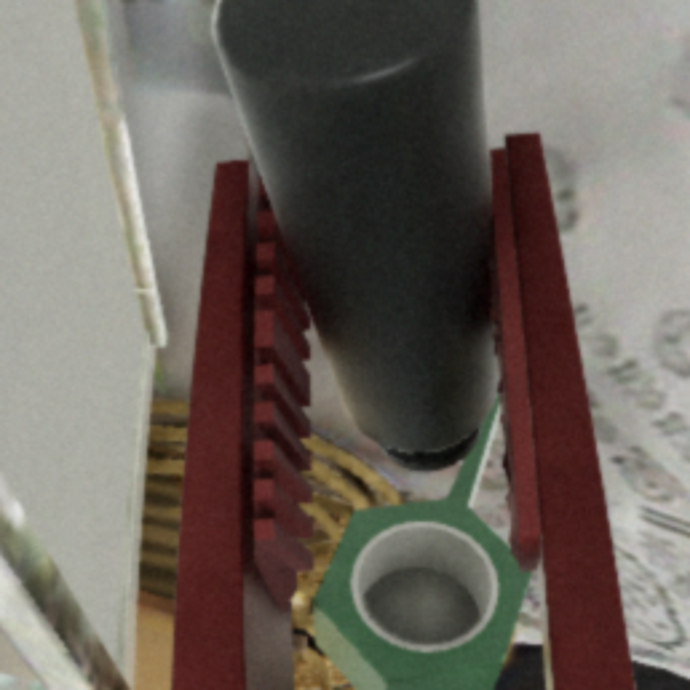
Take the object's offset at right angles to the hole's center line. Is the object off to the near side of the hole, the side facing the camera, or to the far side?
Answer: far

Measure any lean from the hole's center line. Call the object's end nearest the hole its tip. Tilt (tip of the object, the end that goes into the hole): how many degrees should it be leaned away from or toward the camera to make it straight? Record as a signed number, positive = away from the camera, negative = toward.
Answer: -12.3°

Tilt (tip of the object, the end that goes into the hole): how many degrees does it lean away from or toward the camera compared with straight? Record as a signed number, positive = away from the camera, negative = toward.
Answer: 12.3°

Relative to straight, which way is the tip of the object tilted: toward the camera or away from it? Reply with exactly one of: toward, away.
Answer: away

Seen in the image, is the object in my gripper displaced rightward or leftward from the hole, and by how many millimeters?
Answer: Leftward, 3.3 mm

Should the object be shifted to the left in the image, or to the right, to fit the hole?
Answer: It should be shifted to the right.

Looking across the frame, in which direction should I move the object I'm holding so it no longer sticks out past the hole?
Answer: To the right.

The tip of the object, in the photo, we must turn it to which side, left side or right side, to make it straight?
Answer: left
